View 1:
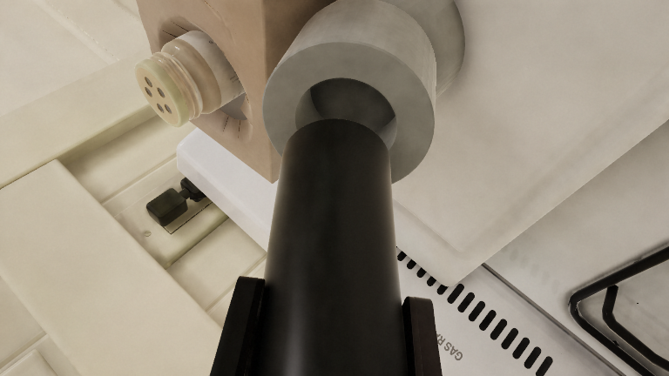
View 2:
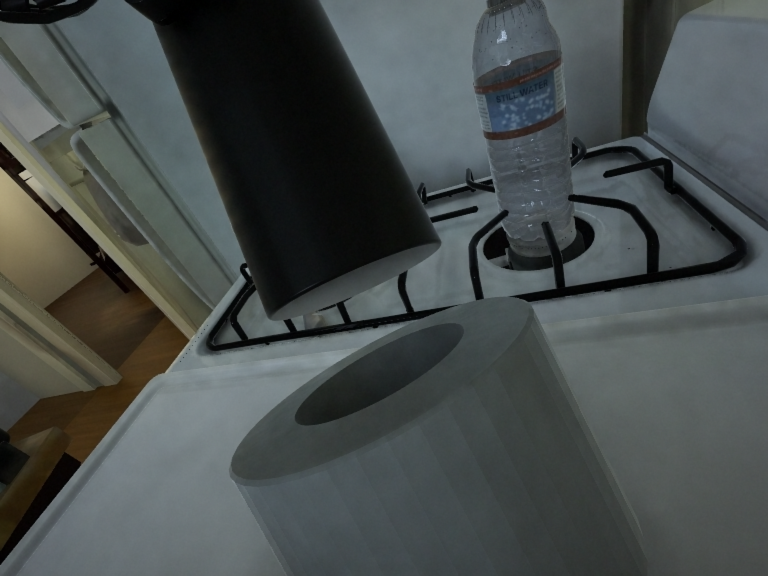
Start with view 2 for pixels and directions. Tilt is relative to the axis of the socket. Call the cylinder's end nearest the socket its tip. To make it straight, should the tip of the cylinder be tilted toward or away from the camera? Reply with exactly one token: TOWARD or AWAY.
AWAY
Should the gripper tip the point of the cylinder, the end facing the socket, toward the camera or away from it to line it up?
Away from it
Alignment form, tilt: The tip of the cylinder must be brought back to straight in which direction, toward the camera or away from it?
The tip must be brought back 8.5° away from the camera.
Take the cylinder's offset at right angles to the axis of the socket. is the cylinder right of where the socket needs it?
yes
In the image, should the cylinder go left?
Yes
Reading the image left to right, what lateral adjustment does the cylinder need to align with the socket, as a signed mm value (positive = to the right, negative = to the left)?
-4.6 mm
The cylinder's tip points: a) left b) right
a
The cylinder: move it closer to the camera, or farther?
Farther
